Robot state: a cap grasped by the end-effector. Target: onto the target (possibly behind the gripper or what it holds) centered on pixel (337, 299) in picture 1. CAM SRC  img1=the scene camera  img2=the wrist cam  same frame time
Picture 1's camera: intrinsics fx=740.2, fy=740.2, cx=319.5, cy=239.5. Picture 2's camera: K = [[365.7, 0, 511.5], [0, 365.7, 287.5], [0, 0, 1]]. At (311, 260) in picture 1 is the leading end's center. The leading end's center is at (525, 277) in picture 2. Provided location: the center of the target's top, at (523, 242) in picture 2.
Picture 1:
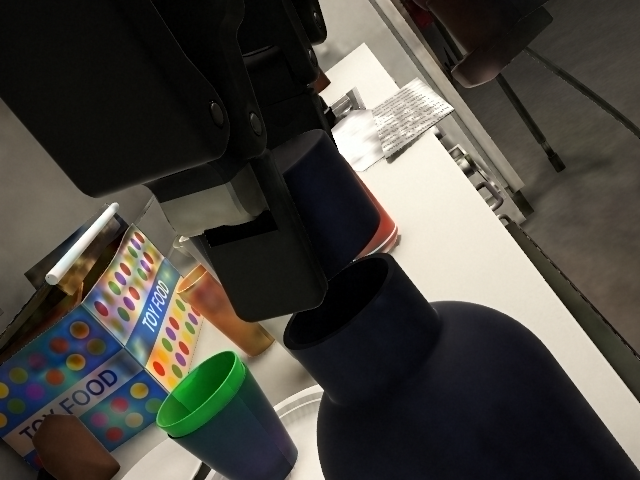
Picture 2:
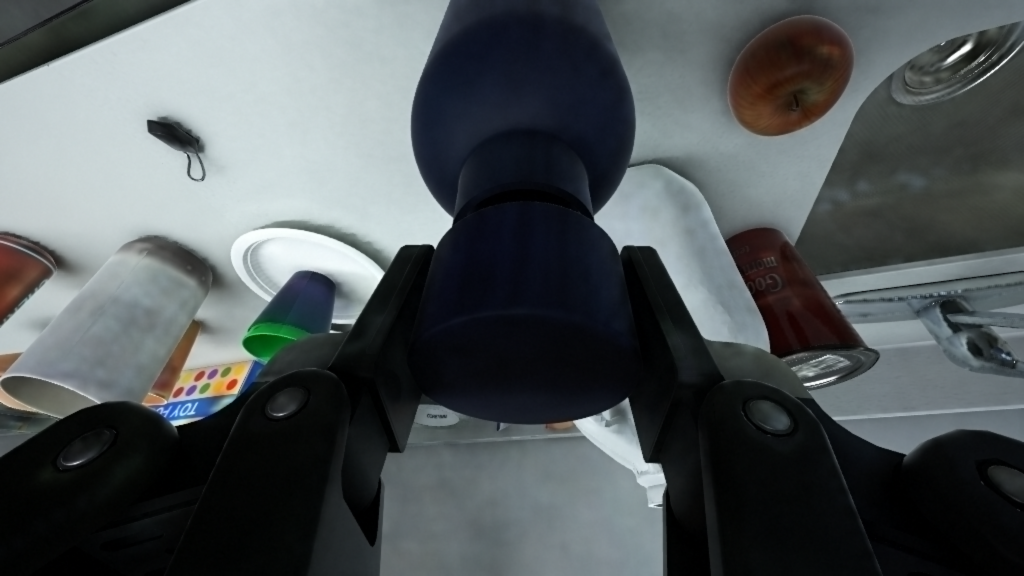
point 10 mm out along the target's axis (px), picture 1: (313, 271)
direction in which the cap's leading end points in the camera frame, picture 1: [0.55, 0.78, 0.28]
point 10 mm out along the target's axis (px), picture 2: (523, 272)
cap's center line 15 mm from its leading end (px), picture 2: (524, 331)
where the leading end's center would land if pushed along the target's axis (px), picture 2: (525, 237)
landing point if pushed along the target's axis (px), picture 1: (342, 297)

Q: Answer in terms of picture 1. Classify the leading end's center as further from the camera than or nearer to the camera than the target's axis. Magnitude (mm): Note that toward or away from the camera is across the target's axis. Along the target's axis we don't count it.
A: nearer, 1.2 mm

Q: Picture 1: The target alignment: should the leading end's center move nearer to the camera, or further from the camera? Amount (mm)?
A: further, 1.2 mm
